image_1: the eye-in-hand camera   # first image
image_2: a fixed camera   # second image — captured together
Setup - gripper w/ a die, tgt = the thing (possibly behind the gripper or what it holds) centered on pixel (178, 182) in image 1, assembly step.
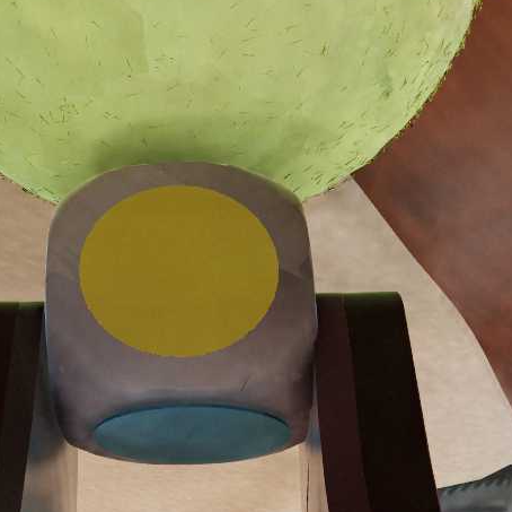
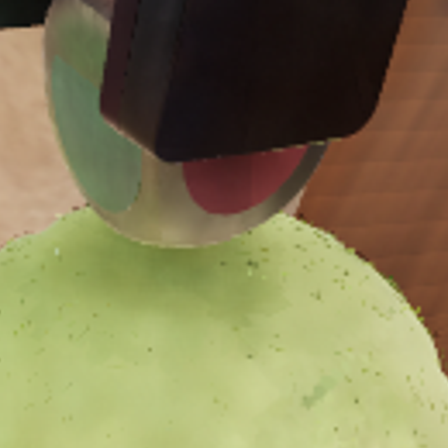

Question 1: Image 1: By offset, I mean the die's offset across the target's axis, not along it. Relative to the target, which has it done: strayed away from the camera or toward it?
toward
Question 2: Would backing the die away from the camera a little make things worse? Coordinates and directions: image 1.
No
